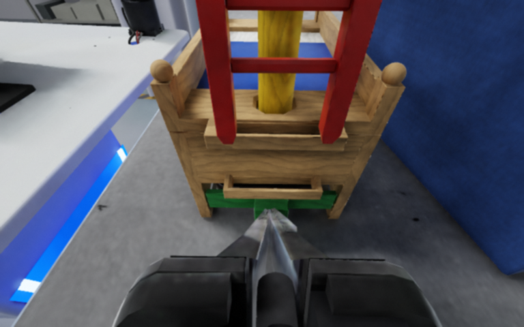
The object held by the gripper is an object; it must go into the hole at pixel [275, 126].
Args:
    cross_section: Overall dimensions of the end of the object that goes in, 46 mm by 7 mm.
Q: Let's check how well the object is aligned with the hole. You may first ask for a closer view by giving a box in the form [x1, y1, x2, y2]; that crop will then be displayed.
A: [100, 0, 390, 290]
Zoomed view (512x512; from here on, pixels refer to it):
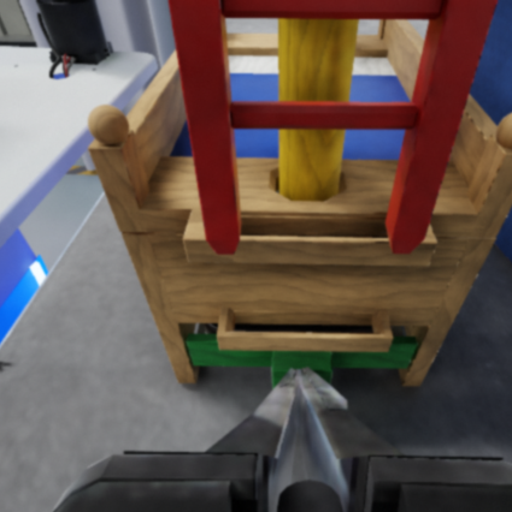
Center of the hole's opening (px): (309, 223)
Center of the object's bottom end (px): (313, 249)
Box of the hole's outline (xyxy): [210, 210, 410, 236]
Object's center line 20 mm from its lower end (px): (319, 164)
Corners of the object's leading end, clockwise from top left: (217, 244), (407, 243), (412, 255), (214, 256)
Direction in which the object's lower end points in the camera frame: [-0.01, 0.74, 0.67]
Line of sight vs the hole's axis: 53.4°
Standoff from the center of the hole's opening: 2.8 mm
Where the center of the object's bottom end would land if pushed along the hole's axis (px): (312, 259)
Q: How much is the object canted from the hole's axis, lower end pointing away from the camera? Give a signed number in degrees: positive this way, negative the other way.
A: -4.2
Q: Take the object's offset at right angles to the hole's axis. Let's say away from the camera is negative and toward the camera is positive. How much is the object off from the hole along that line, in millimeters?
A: +13.6 mm
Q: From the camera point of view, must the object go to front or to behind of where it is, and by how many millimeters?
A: To behind, 13.6 mm
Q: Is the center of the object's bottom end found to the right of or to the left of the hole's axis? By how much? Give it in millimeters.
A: 1.5 mm right
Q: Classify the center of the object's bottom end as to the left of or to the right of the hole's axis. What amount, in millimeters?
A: 1.5 mm right
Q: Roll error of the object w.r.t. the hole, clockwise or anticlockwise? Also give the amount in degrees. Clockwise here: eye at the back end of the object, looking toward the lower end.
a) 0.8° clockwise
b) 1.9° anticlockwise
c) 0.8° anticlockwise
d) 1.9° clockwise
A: b
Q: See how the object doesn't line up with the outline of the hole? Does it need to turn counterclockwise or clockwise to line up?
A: clockwise
